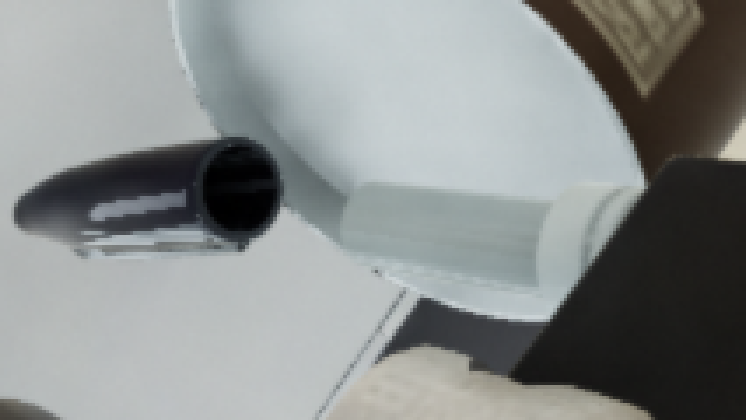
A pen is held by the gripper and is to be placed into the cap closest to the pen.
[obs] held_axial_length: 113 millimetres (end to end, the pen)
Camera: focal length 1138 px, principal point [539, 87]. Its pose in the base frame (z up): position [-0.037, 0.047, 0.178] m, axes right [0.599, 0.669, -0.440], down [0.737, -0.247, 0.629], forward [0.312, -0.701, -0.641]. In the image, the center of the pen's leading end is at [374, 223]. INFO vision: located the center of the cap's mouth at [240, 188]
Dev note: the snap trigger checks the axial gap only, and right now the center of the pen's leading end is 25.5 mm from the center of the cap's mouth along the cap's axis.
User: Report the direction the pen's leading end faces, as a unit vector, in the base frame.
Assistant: [-0.28, -0.96, -0.08]
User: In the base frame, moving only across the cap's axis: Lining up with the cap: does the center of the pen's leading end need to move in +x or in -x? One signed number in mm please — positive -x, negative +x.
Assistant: 2.5
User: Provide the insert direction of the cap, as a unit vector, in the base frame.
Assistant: [-0.17, -0.99, 0.01]
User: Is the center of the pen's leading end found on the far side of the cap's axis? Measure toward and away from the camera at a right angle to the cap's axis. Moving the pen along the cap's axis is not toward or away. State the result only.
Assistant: No
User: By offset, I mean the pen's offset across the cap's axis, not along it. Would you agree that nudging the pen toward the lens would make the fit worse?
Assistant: Yes
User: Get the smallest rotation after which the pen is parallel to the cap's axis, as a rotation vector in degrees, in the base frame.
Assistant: [-5, 1, 7]
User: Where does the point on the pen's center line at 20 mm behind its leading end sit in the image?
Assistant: [523, 245]
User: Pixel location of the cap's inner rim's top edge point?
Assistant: [237, 144]
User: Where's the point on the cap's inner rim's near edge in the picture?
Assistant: [202, 191]
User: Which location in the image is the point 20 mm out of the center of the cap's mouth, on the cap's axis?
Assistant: [352, 175]
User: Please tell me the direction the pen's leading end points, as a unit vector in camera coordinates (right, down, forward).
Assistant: [-0.77, -0.02, 0.64]
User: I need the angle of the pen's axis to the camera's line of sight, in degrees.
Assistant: 43 deg
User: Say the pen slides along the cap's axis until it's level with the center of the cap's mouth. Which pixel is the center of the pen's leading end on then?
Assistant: [226, 234]
